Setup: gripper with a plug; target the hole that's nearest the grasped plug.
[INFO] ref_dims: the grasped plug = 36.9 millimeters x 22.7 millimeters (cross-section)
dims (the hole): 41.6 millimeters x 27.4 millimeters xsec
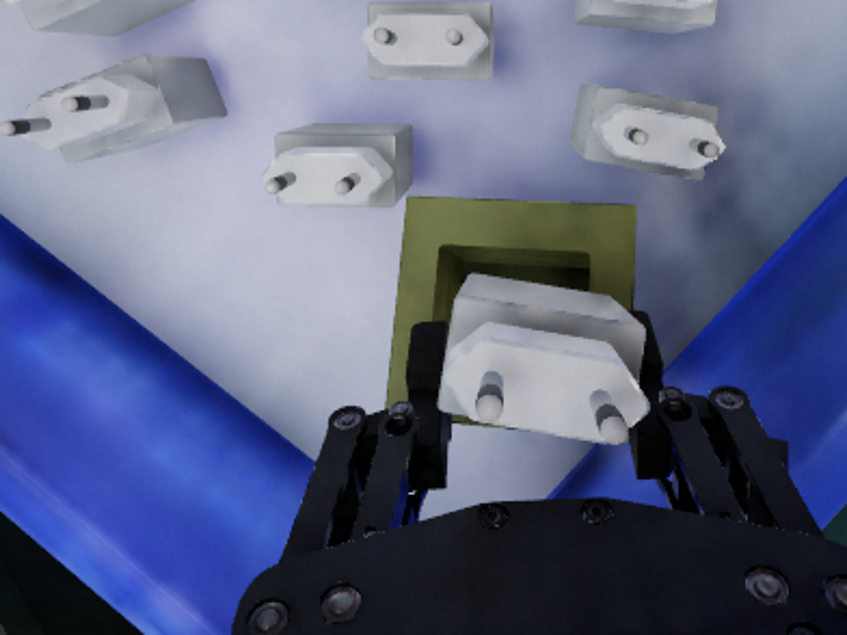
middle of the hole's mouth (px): (509, 298)
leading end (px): (533, 328)
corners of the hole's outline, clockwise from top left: (438, 244), (590, 251), (585, 357), (429, 345)
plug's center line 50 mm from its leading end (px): (541, 370)
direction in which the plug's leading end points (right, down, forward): [0.05, 0.03, 1.00]
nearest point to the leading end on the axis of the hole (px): (504, 295)
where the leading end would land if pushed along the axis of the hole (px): (537, 330)

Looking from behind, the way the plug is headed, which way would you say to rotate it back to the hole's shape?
Counterclockwise.

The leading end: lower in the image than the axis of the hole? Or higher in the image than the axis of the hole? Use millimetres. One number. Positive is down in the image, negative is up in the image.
9

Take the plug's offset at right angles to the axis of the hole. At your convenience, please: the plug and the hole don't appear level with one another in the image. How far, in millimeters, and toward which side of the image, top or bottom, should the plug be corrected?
Toward the top, 9 mm

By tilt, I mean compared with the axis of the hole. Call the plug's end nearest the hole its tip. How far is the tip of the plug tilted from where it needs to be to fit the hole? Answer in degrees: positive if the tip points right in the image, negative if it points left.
-8°

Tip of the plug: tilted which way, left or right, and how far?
8° to the left

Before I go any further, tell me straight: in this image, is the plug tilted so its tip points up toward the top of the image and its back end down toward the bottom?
Yes

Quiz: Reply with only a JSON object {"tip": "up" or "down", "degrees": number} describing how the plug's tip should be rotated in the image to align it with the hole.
{"tip": "down", "degrees": 12}
